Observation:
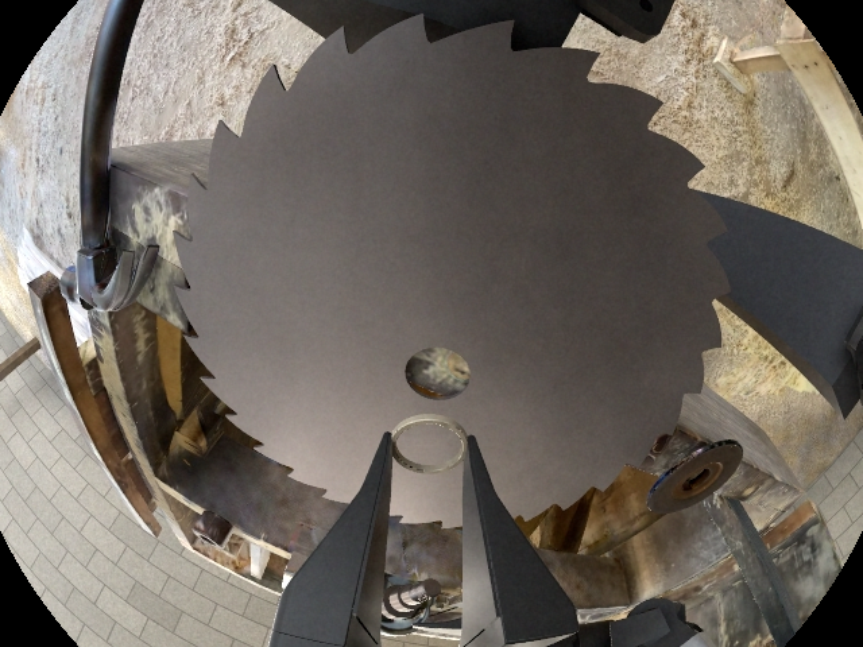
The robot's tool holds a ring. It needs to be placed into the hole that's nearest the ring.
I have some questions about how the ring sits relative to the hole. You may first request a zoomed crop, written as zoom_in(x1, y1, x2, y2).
zoom_in(310, 300, 520, 510)
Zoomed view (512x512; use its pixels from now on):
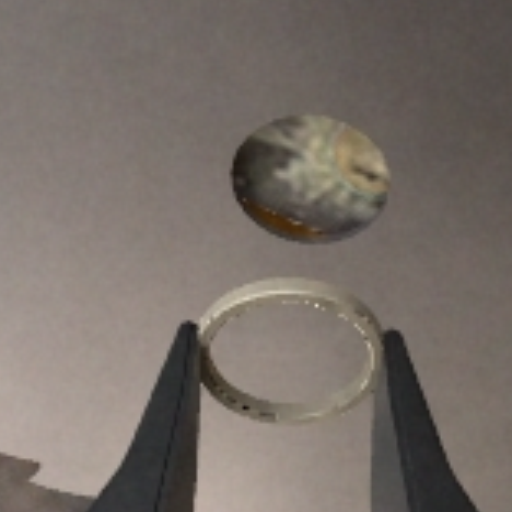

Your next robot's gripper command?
Swing the ring's back end 5 degrees left and 5 degrees away from the camera, pivoting on its leading end. Move the ring 1 mm left and 6 mm toward the camera. Then slide it straight in.

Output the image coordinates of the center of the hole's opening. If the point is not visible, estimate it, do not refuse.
x=310, y=183

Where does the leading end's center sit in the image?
x=289, y=349

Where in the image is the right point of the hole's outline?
x=389, y=194

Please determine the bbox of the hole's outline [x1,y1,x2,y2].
[231, 115, 390, 244]

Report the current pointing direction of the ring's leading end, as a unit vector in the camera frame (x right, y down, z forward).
[0.00, -0.40, 0.92]

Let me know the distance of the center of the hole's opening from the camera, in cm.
15.4 cm

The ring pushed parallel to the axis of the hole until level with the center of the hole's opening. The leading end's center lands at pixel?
x=310, y=208
